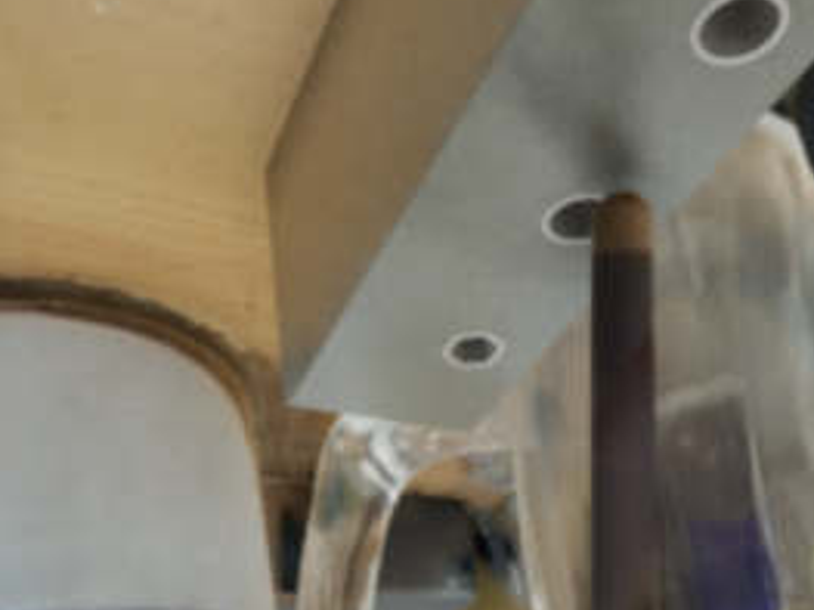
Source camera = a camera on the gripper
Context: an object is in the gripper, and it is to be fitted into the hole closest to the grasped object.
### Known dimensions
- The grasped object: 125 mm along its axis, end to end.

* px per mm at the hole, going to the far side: 4.9
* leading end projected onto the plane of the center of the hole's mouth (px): (618,186)
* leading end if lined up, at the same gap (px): (585,237)
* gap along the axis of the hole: 3 mm
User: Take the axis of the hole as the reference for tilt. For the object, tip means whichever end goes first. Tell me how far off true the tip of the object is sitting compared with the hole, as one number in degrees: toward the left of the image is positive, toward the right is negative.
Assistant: -10°
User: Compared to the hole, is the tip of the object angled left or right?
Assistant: Right.
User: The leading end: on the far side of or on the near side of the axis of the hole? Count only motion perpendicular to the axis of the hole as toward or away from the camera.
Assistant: near side
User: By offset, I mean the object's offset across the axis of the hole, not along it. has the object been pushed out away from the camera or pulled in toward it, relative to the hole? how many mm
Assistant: pulled in toward the camera, 5 mm
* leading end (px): (622,205)
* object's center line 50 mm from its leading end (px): (622,571)
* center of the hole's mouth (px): (581,219)
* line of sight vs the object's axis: 52°
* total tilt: 10°
